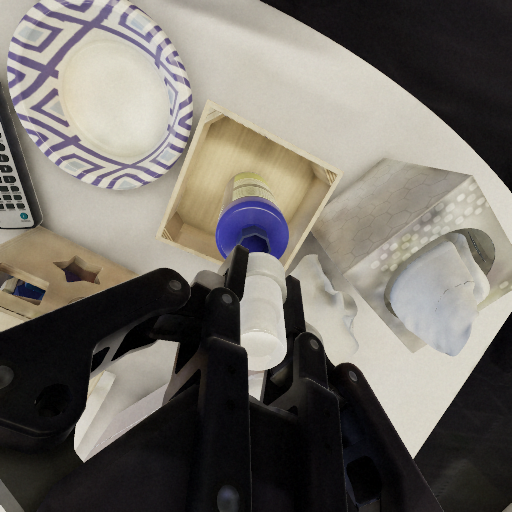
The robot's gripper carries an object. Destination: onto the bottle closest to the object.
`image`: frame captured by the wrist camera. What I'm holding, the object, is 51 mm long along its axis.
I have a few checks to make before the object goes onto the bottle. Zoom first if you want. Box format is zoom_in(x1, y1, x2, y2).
zoom_in(170, 190, 390, 410)
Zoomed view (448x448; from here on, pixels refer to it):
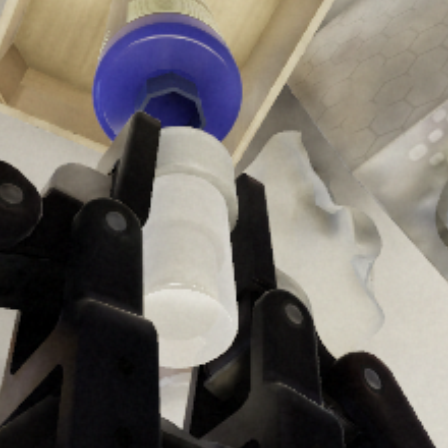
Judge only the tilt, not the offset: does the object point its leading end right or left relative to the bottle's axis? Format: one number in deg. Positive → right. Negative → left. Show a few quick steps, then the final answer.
Leading end at (178, 174)
50 mm back along its center line: (177, 324)
If it were straight, that would be at (195, 307)
The difference has a component of 20.6 px left
At about 5.63 px/mm, that's 20.6 / 5.63 = 3.7 mm
Its back end leans asin(3.7 / 50) = 4° that way, so its leading end points right
Answer: +4
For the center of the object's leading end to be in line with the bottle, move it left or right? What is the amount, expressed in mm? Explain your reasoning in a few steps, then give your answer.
Leading end at (178, 174), bottle at (170, 121)
Gap along the axis ≈ 33.9 mm
Pushed straight on, it lands at (172, 121)
Its miss has a component of 1.4 px right
Scale that way ≈ 3.27 px/mm
Offset = 1.4 / 3.27 = 0.4 mm
Answer: Left, 0.4 mm
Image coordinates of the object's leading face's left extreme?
(124, 178)
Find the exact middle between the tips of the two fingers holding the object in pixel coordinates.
(181, 170)
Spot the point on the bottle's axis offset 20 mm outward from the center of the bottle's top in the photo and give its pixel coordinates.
(174, 149)
